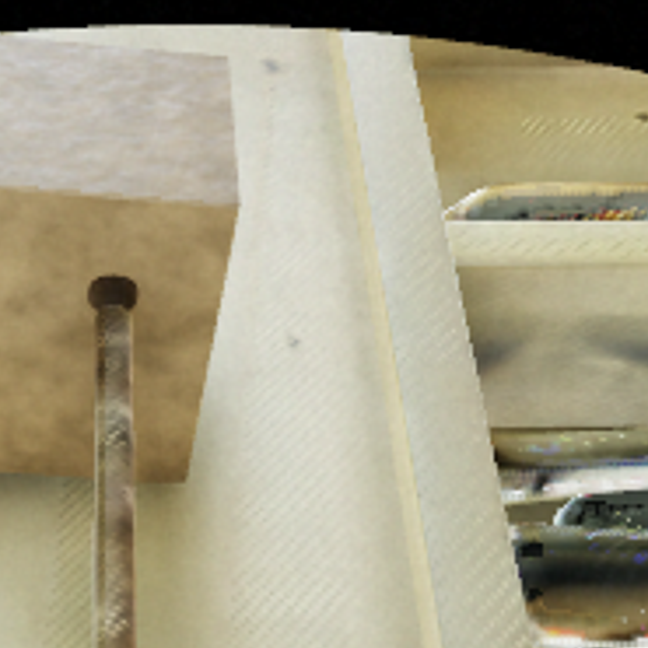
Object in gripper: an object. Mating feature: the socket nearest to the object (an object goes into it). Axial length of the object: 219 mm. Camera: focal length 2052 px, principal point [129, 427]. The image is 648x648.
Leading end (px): [113, 316]
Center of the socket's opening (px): [113, 294]
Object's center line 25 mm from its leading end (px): [114, 438]
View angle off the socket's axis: 41 deg
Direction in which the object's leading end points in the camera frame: [-0.01, -0.69, 0.72]
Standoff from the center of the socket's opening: 1.5 mm
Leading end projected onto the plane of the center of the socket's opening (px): [113, 309]
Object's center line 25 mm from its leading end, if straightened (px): [114, 440]

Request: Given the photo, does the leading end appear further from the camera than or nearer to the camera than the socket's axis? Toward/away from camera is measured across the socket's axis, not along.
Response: Further

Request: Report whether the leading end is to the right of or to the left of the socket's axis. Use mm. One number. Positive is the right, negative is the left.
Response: 0.0

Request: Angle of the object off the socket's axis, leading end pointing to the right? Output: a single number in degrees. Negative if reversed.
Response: 0
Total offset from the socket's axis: 2.8 mm
